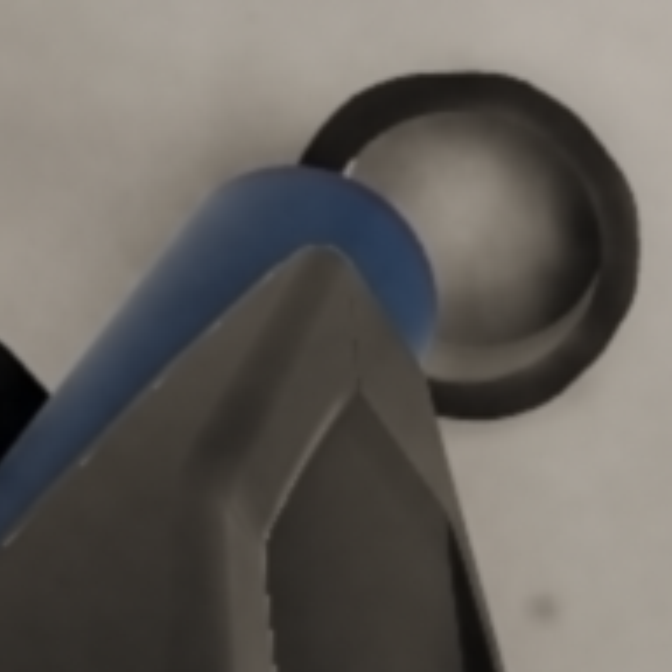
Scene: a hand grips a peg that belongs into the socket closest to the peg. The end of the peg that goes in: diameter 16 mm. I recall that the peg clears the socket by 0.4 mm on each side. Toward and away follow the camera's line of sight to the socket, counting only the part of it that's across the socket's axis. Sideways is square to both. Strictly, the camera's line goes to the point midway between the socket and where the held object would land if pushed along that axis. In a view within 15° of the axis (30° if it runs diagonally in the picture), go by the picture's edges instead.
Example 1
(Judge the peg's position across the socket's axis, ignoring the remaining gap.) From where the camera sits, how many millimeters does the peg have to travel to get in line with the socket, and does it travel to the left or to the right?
6.6 mm, to the right
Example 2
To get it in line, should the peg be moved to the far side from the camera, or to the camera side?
To the camera side, 4.6 mm.
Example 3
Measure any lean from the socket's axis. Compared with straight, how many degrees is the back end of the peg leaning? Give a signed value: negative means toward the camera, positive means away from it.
+6°
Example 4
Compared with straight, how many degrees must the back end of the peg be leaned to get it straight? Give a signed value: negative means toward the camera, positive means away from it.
-6°
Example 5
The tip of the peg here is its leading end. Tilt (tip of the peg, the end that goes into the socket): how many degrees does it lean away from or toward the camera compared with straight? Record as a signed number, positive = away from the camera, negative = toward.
-6°
